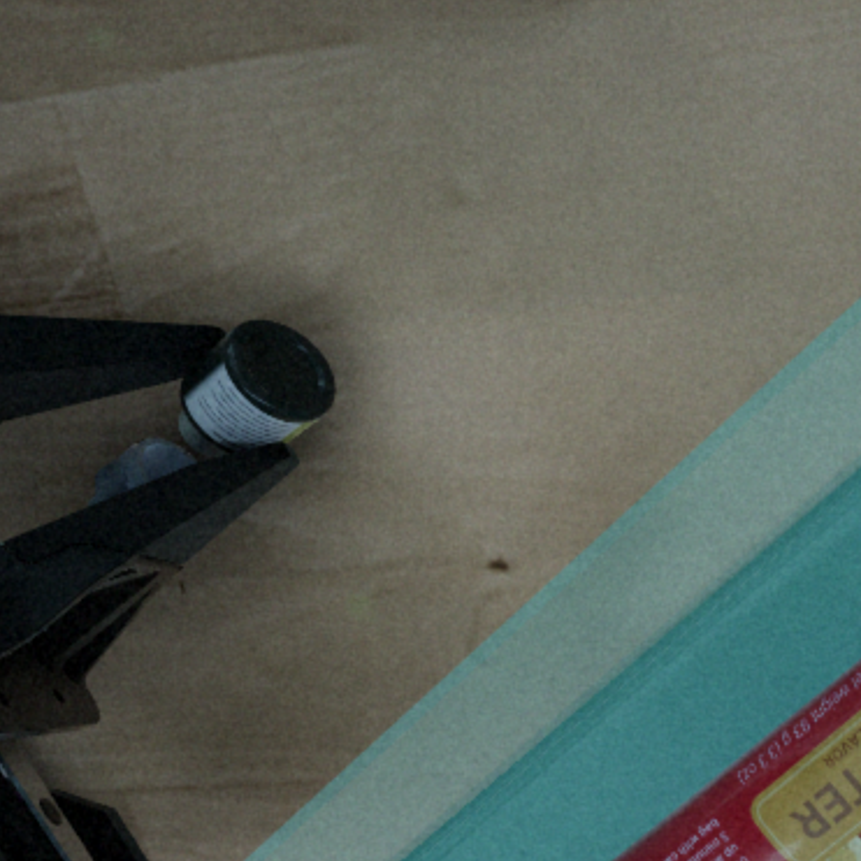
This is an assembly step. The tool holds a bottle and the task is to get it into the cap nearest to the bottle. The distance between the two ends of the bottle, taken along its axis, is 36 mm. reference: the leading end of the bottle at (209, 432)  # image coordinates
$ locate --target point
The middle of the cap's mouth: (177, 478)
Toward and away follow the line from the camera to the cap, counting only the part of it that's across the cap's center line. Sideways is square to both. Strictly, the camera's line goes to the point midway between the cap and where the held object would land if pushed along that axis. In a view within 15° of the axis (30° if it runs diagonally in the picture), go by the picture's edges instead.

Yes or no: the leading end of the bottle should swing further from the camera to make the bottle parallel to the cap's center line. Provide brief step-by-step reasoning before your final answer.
If it were straight, the bottle would be seen about 52° from end-on
It's seen about 31° from end-on
Its back end leans 52 - 31 = 21° nearer to the camera, so its leading end points further from the camera
Final answer: No
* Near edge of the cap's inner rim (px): (155, 488)
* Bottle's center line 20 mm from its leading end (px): (249, 398)
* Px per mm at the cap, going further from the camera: 3.3
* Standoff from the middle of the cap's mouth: 12.1 mm
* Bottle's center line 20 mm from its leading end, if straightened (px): (284, 397)
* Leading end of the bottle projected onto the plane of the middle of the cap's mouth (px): (164, 452)
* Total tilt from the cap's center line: 22°
